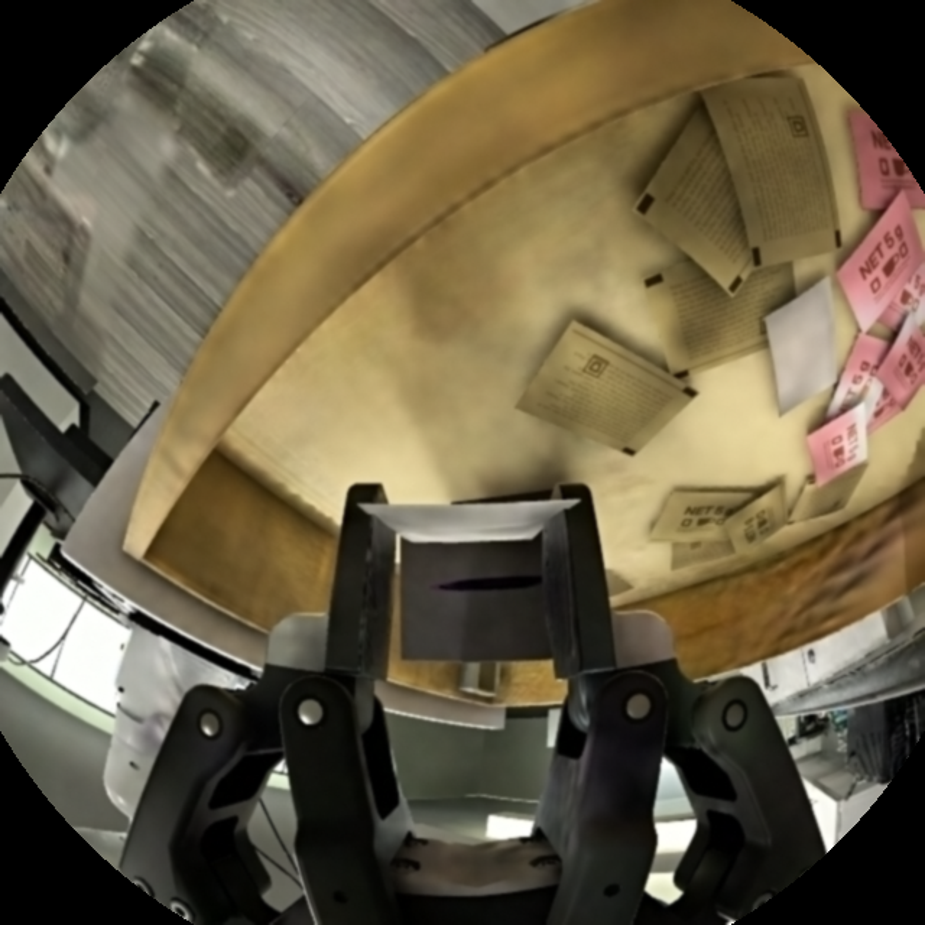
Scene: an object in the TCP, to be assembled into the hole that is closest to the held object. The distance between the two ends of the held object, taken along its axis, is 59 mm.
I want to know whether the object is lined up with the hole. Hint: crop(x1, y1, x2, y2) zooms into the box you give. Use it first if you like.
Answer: crop(230, 370, 610, 750)
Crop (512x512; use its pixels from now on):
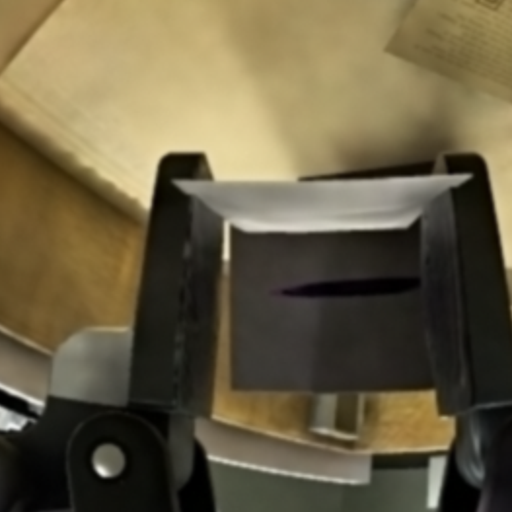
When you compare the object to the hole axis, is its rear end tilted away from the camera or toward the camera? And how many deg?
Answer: toward, 16.2 degrees
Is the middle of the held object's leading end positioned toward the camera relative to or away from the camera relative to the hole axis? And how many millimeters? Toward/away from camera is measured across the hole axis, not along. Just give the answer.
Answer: away, 9 mm
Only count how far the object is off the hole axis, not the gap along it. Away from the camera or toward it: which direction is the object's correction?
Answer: Toward the camera.
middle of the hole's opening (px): (354, 287)
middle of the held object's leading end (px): (327, 230)
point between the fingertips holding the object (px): (322, 181)
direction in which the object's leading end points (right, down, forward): [0.05, 0.31, 0.95]
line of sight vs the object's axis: 6.0 degrees
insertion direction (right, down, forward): [0.32, 0.37, 0.87]
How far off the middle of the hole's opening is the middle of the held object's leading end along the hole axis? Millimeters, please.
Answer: Can't tell exactly when looking along the axis: about 7 to 20 mm. A side view would settle it.
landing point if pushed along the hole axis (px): (339, 237)
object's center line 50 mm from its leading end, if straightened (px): (227, 168)
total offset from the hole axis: 14 mm
